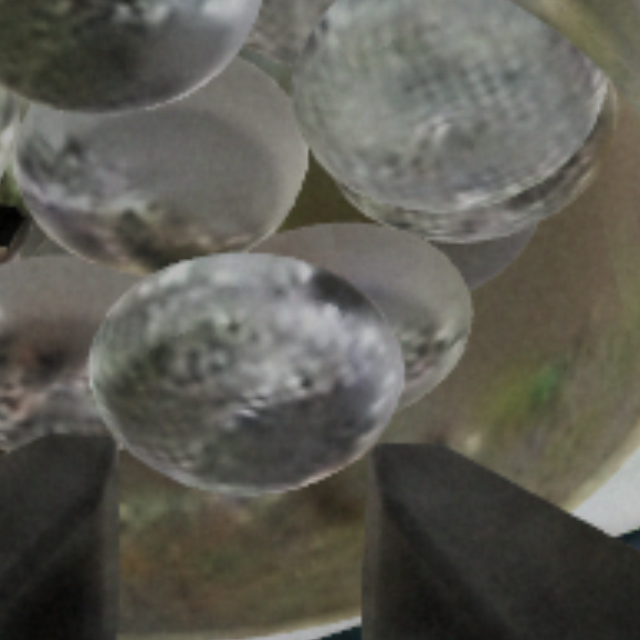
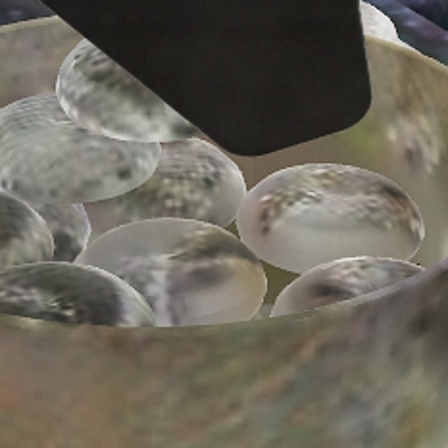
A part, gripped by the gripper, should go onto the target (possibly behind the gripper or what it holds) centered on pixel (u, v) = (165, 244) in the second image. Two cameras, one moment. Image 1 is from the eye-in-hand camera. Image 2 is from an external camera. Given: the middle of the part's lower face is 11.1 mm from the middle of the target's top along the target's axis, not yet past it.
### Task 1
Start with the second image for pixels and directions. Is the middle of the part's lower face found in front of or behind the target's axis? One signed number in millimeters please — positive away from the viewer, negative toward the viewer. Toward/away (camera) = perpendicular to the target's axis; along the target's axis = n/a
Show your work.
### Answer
The second image: leading end at (160, 92), target at (165, 244)
The first image: leading end at (246, 361), target at (162, 207)
Let g be the gap along the axis, d the offset away from the second image's camera, and s the offset to the right in the second image
s ≈ -0.1 mm
In the second image it looks 11.6 mm out along the axis: 0.88 g + 0.48 d = 11.6
In the first image it looks 3.9 mm across the axis (right is positive): 1.0 d + 0.04 s = 3.9
Solving: g = 11.1 mm, d = 3.9 mm
Final answer: 3.9
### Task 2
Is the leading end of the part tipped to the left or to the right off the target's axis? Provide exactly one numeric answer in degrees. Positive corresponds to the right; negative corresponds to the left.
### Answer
2
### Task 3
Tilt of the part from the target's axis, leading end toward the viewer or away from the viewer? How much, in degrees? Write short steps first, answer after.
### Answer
If it were straight, the part would be seen about 66° from end-on
It's seen about 62° from end-on
Its back end leans 66 - 62 = 4° toward the viewer, so its leading end points away from the viewer
Final answer: 4° away
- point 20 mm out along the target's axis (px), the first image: (173, 506)
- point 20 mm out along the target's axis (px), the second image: (159, 2)
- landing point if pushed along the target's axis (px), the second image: (164, 221)
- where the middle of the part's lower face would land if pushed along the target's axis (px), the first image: (236, 201)
